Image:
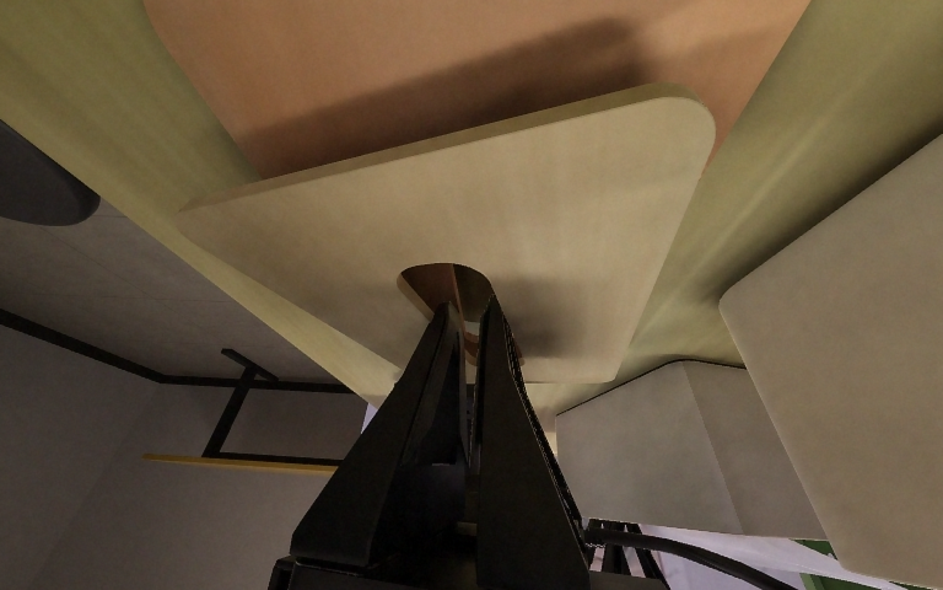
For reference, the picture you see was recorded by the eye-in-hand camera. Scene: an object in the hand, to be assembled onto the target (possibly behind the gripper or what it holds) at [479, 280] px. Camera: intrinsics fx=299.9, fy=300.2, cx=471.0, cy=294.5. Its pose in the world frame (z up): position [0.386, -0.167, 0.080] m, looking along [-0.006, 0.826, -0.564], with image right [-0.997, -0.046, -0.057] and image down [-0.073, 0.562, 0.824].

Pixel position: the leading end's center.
(477, 324)
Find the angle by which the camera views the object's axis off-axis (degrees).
66°
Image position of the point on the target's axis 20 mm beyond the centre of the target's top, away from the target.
(477, 325)
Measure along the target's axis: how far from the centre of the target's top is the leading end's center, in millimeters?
12.6 mm
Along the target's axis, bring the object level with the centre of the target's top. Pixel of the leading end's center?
(478, 297)
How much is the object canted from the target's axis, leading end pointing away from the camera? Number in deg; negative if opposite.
-5
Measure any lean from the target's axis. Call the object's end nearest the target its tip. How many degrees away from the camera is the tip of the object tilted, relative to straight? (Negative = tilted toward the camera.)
-5°
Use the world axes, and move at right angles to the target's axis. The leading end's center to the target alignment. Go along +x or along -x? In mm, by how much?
+x, 0.3 mm
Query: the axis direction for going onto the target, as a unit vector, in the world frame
[0.00, 0.00, -1.00]
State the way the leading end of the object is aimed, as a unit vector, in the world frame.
[-0.01, -0.08, -1.00]
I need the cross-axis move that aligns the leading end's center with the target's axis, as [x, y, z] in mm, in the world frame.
[0.3, -12.2, 0.0]
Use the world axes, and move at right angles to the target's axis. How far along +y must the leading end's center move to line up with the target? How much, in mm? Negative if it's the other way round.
-12.2
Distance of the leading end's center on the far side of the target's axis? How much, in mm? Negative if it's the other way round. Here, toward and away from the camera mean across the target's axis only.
12.2
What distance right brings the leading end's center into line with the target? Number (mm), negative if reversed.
0.1
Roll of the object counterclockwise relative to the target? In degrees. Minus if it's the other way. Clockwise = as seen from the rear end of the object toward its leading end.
12
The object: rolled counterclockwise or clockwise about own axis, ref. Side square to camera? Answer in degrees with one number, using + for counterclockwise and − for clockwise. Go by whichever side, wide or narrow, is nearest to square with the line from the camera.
17
